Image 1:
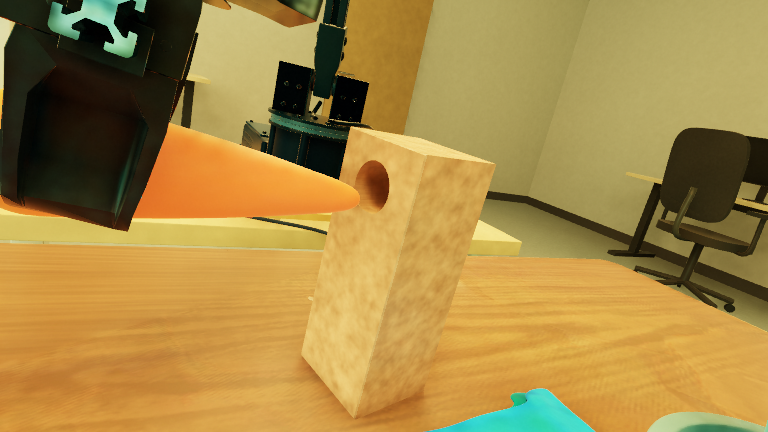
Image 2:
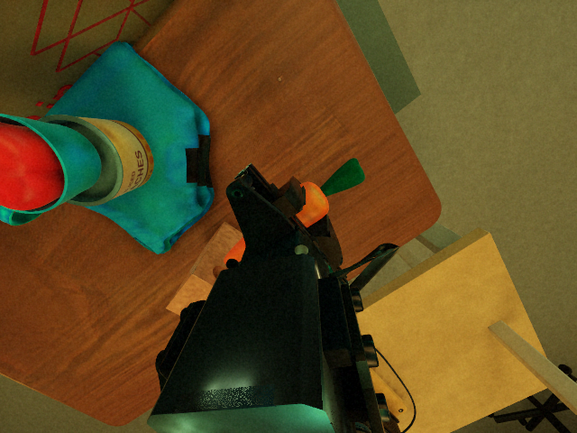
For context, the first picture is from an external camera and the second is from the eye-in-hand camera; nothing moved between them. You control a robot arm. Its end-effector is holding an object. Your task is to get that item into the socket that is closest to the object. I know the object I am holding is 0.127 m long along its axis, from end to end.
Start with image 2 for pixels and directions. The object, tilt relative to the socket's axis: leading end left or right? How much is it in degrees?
Left, 14.0°
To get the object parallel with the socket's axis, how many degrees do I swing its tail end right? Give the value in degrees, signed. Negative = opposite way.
-14.0
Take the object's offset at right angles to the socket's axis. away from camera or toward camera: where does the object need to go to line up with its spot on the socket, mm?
toward camera, 2.3 mm
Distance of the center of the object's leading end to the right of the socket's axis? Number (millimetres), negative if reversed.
-5.1
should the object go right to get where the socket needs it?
yes
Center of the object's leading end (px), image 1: [359, 199]
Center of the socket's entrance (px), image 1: [371, 187]
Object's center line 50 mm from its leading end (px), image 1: [196, 177]
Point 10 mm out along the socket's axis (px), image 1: [348, 185]
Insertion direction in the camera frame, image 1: [0.74, -0.01, 0.67]
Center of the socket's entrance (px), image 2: [223, 274]
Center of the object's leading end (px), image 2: [224, 262]
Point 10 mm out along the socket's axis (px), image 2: [230, 266]
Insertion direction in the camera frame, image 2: [-0.63, 0.74, 0.25]
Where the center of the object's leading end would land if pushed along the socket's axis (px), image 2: [219, 269]
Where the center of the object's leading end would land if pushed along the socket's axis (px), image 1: [377, 200]
